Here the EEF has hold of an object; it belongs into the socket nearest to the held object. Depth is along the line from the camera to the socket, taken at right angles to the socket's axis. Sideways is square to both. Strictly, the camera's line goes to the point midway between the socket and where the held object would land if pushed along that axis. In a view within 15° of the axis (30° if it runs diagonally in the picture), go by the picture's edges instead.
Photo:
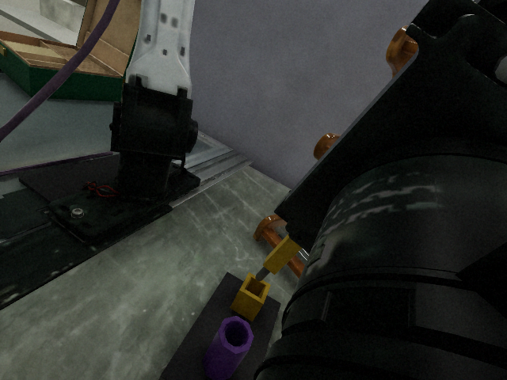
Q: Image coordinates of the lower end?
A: [257, 278]
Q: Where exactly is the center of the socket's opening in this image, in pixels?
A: [255, 287]
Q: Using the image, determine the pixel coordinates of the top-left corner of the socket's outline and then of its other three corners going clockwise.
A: [251, 277], [265, 285], [260, 298], [245, 288]
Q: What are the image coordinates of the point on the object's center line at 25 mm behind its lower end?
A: [272, 263]
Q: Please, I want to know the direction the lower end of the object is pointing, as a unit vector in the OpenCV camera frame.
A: [-0.54, 0.71, 0.45]
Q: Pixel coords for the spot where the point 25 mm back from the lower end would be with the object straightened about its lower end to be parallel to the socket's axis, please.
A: [267, 261]
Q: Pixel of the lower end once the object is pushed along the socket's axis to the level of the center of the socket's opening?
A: [254, 285]
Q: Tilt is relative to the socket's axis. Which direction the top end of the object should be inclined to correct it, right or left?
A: It should be inclined to the left.
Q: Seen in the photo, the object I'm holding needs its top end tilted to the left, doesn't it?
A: Yes
